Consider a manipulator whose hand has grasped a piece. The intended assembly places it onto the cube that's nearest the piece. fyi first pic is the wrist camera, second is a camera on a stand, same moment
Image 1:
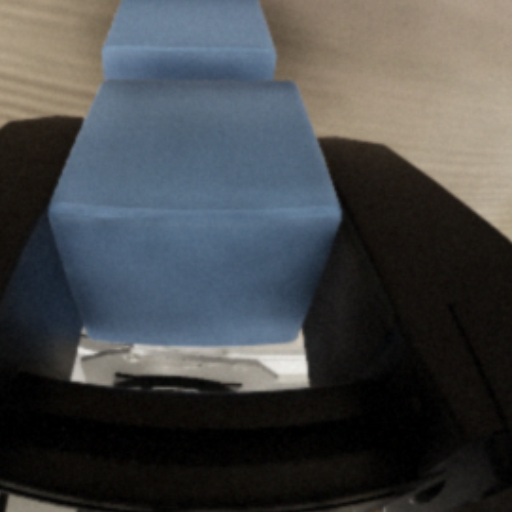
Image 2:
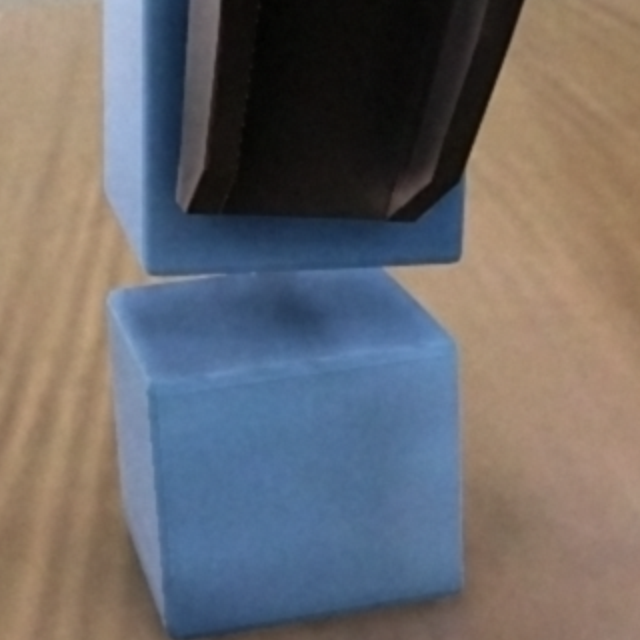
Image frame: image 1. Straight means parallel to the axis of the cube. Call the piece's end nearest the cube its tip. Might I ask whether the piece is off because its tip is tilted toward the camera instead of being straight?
No
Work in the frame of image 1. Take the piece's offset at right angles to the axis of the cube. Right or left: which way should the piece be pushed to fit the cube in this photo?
It should be pushed to the left.
